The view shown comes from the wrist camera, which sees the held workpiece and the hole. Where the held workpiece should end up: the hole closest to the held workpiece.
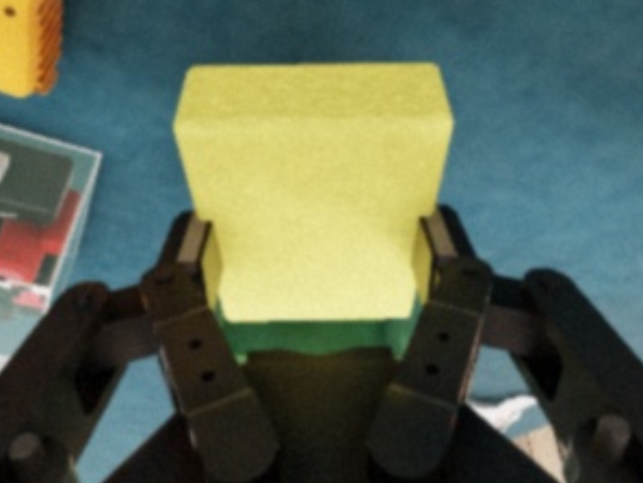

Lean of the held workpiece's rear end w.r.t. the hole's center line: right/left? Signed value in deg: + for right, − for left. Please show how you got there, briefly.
Leading end at x=317, y=291
50 mm back along its center line: x=315, y=209
If it were straight, that would be at x=341, y=213
The difference has a component of 25.6 px left
At about 3.08 px/mm, that's 25.6 / 3.08 = 8.3 mm
Its rear end leans asin(8.3 / 50) = 10° that way, so its leading end points right
=> -10

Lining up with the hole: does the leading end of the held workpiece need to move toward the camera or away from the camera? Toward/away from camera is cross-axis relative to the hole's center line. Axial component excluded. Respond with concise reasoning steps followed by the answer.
Leading end at x=317, y=291, hole at x=311, y=324
Gap along the axis ≈ 13.9 mm
Pushed straight in, it lands at x=312, y=308
Its miss has a component of 15.0 px away from the camera
Scale that way ≈ 2.22 px/mm
Offset = 15.0 / 2.22 = 6.8 mm
=> Toward

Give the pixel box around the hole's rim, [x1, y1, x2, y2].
[216, 286, 402, 364]

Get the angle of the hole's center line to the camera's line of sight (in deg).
28°

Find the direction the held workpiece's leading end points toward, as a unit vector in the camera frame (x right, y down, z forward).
[0.00, 0.69, 0.73]

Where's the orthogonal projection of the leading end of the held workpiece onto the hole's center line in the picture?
x=317, y=307
